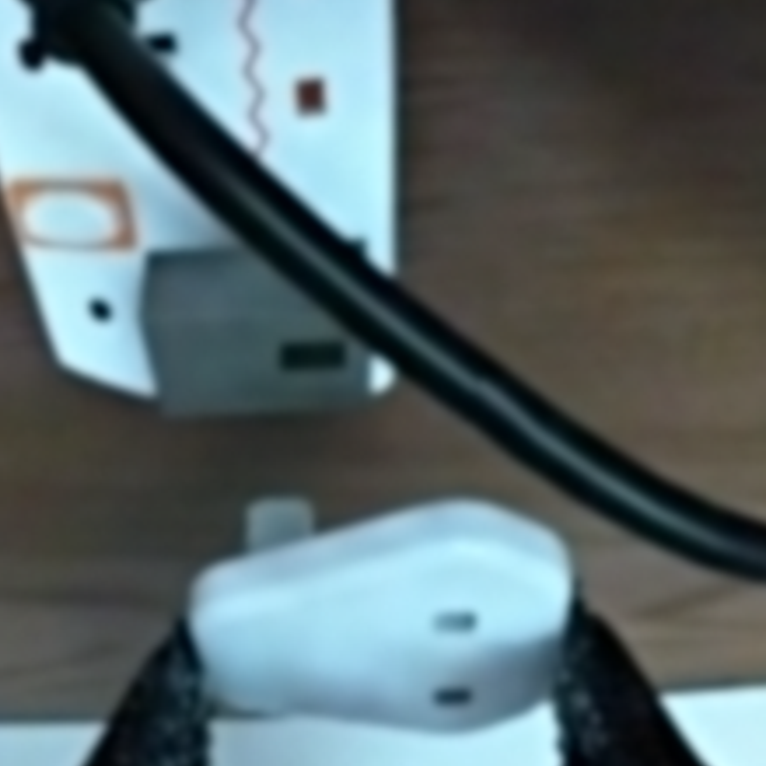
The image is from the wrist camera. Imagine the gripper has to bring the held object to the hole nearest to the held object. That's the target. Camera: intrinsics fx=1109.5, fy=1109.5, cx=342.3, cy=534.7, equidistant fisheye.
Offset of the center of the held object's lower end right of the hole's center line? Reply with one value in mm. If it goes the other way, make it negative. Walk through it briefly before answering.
Leading end at (281, 503), hole at (312, 355)
Gap along the axis ≈ 33.8 mm
Pushed straight in, it lands at (281, 323)
Its miss has a component of 30.7 px left
Scale that way ≈ 6.36 px/mm
Offset = 30.7 / 6.36 = 4.8 mm
So: -4.8

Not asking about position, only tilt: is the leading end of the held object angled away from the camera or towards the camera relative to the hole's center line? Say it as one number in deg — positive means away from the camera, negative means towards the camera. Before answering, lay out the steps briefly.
If it were straight, the held object would be seen about 56° from end-on
It's seen about 53° from end-on
Its tail end leans 56 - 53 = 3° towards the camera, so its leading end points away from the camera
So: 3

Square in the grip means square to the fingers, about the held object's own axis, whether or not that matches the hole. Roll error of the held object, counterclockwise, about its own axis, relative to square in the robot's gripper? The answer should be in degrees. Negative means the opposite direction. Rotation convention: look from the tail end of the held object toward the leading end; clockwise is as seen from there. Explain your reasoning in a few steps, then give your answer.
Across its leading end, its midline runs from (253, 505) to (309, 502)
Square in the fingers, that would run from (253, 504) to (309, 503)
So it's rolled about 2° counterclockwise
So: 2

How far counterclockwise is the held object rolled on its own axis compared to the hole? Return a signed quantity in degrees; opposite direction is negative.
3

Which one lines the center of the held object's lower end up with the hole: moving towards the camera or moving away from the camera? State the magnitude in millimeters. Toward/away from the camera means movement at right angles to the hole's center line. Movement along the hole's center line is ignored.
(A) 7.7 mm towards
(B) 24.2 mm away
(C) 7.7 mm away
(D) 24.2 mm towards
C

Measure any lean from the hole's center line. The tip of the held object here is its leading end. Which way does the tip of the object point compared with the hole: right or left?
Right

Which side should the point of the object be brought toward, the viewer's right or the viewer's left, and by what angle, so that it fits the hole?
The viewer's left, 2°

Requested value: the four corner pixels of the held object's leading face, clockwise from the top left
(251, 497), (307, 494), (310, 510), (255, 513)

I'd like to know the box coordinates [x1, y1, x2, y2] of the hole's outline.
[277, 340, 346, 371]

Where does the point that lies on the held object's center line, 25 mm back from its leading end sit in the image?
(274, 665)

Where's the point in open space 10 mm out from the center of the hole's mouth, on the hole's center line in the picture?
(313, 404)

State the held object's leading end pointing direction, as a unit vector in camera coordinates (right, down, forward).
[0.00, -0.82, 0.58]

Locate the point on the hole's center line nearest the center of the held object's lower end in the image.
(316, 533)

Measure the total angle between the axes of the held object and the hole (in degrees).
3 degrees
